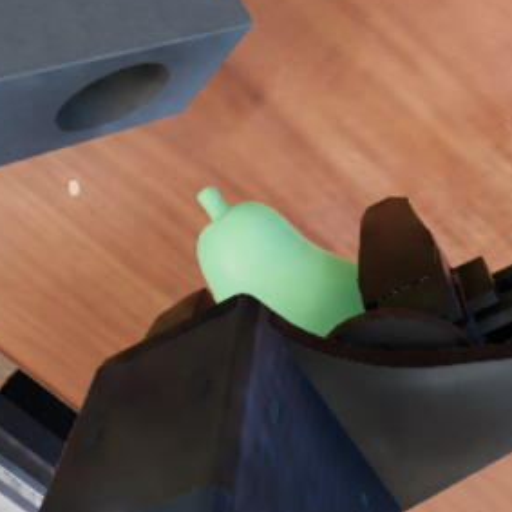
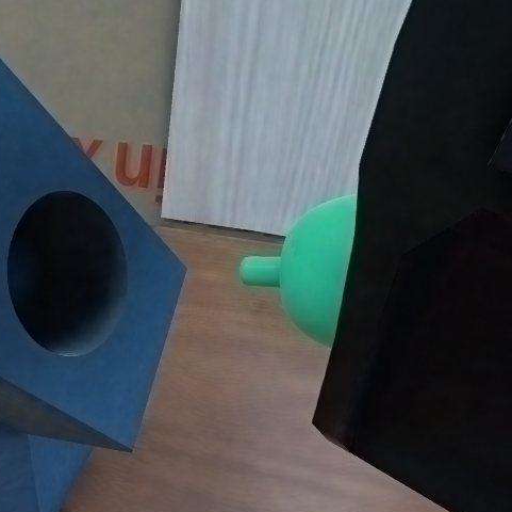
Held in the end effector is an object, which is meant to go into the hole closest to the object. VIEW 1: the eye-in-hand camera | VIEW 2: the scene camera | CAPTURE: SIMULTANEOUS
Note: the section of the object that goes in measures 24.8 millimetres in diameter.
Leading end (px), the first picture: (203,189)
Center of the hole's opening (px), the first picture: (113,98)
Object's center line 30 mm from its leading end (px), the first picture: (284,302)
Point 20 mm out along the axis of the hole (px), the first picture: (156,176)
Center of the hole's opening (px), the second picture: (75,273)
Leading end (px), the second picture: (242,271)
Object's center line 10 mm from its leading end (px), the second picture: (310,273)
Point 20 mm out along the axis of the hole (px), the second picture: (174,265)
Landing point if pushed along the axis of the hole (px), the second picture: (105,280)
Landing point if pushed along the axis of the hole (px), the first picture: (145,84)
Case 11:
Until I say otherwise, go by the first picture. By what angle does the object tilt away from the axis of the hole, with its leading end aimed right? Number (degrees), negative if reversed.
-6
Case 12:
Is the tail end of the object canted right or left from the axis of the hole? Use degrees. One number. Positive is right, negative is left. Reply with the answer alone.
6
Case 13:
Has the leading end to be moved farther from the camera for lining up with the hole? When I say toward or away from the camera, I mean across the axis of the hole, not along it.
No
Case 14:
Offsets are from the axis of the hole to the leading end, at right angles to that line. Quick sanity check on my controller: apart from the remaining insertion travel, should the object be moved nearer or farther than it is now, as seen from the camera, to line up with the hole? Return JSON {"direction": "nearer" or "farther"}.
{"direction": "nearer"}
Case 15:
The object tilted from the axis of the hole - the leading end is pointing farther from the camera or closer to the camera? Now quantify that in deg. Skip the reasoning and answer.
Closer, 5°
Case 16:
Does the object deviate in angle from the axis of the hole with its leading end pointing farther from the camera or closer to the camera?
Closer
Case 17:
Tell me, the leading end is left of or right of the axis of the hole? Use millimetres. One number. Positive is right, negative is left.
7.4
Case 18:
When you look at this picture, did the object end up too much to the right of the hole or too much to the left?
right
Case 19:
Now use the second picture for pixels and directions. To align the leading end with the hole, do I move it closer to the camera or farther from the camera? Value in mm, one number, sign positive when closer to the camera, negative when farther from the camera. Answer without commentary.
7.3
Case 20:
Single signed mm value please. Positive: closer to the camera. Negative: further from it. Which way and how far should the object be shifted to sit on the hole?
7.3
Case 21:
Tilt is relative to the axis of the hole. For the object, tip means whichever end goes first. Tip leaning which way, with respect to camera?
Toward the camera.
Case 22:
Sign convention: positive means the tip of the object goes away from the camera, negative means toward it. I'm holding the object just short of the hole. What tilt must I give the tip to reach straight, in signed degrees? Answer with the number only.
6
